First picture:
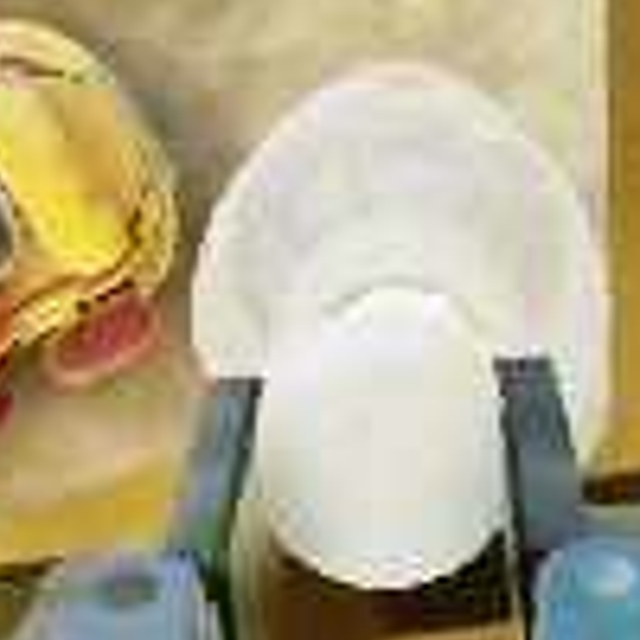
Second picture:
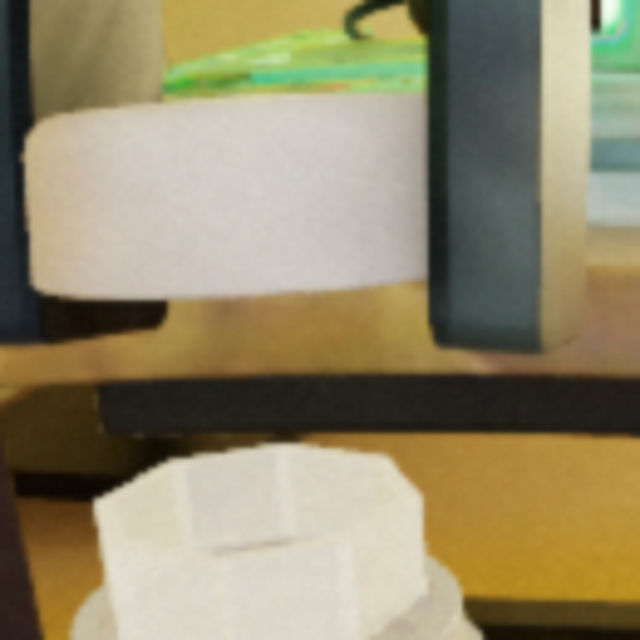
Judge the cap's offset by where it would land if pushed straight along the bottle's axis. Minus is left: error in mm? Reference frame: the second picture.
1.6 mm
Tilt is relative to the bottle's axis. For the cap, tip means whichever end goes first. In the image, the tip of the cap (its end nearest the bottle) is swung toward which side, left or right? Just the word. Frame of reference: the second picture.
left
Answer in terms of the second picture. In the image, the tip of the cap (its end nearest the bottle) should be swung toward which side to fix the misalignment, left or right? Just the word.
right
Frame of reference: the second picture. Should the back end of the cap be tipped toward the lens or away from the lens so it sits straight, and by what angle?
Toward the lens, 5°
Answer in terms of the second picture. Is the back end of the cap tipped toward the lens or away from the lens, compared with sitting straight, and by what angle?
Away from the lens, 5°
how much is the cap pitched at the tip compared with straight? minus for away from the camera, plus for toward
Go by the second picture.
+5°
